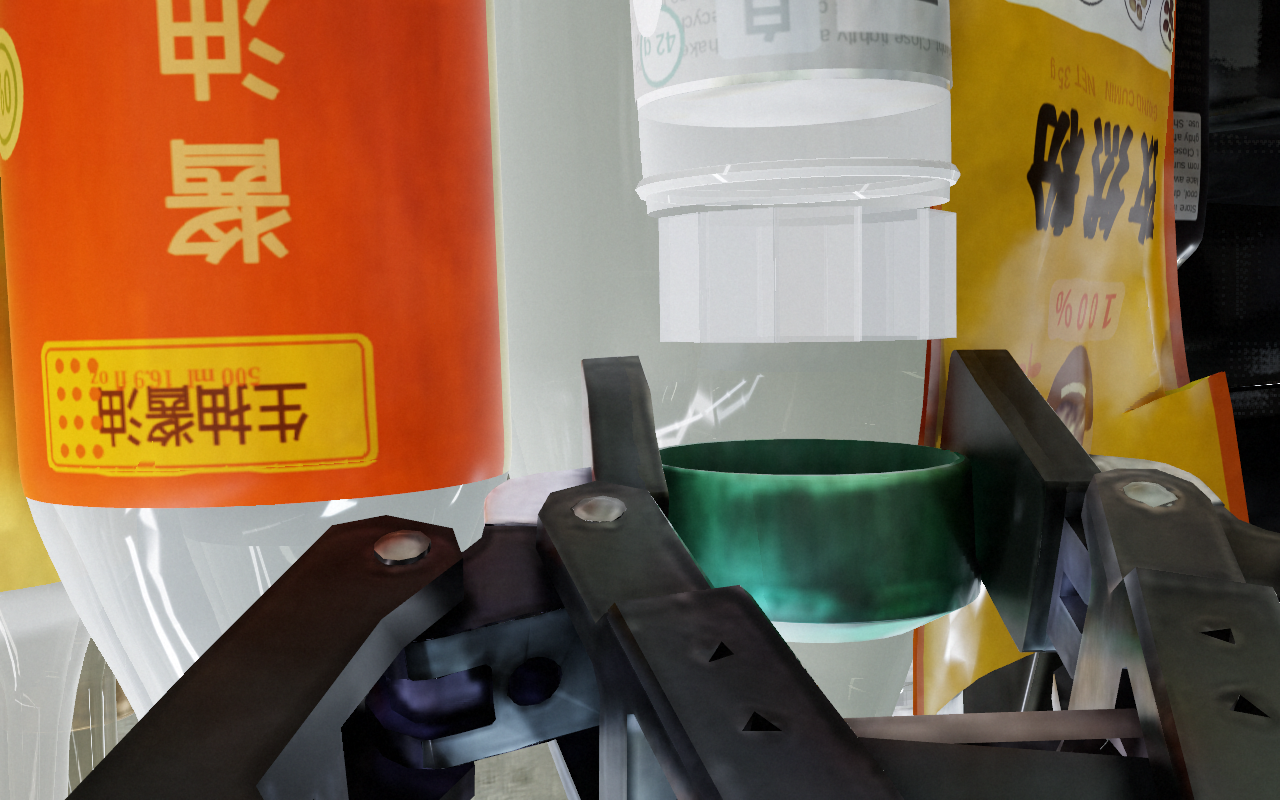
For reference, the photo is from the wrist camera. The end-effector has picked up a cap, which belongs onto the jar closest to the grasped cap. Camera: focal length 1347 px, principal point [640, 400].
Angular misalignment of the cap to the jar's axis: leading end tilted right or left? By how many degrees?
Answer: Right, 1°
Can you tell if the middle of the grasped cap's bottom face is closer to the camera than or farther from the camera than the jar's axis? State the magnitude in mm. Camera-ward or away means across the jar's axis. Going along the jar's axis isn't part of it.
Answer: Can't tell exactly from this view: probably between 20 mm closer and 2 mm farther. A closer look or another angle would help.
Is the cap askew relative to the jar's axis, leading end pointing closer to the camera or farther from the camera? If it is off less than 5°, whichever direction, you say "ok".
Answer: ok
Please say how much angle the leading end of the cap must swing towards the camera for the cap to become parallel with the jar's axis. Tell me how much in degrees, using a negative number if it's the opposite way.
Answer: 0
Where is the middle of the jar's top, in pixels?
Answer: [803, 340]
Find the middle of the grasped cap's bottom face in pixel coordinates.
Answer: [801, 454]
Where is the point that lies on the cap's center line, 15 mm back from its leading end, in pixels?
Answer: [801, 576]
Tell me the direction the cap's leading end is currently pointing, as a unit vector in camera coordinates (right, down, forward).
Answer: [-0.01, -1.00, -0.07]
